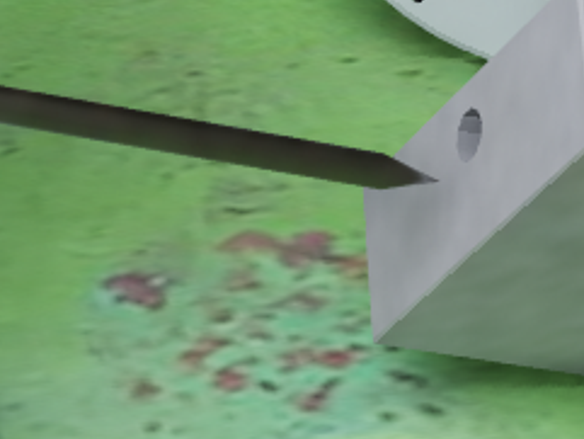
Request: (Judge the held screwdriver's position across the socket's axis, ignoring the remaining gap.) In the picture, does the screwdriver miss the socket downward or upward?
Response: It misses downward in the picture.
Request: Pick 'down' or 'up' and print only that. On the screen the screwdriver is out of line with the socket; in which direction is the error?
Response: down
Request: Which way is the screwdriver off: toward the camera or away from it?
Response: Toward the camera, 2 mm.
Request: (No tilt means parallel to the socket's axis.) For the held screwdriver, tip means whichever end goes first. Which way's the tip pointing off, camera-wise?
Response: Toward the camera.
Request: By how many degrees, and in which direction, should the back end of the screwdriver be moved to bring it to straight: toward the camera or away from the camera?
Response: 6°, toward the camera
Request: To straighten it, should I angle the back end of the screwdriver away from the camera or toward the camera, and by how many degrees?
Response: Toward the camera, 6 degrees
